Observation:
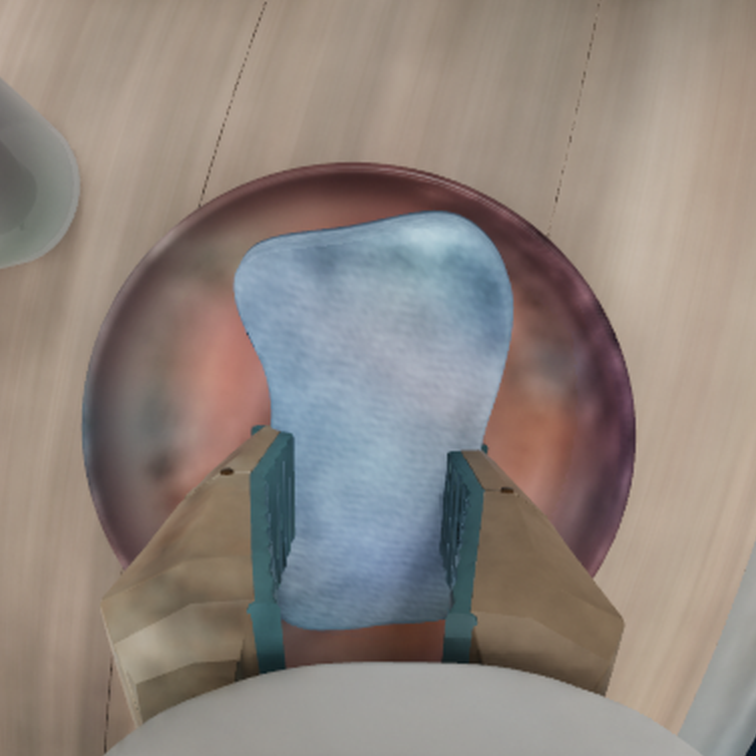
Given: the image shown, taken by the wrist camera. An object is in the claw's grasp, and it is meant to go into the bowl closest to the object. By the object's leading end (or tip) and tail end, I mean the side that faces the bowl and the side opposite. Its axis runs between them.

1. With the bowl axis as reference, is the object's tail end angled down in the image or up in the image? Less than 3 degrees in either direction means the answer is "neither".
down
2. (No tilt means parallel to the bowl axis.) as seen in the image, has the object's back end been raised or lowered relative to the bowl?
it's been lowered.
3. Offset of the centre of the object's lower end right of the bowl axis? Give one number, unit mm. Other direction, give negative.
7.9
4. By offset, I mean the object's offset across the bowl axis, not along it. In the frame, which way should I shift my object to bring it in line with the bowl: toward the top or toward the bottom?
bottom
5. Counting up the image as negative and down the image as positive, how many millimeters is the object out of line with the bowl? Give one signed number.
-17.6 mm
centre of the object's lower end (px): [374, 431]
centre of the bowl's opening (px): [354, 459]
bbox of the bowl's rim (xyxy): [88, 173, 626, 693]
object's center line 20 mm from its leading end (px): [372, 461]
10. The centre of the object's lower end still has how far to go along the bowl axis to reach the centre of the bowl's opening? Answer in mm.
Unclear at this size: about 15 to 40 mm. A closer look would settle it.
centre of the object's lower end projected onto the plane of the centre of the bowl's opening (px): [376, 410]
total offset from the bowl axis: 19.3 mm
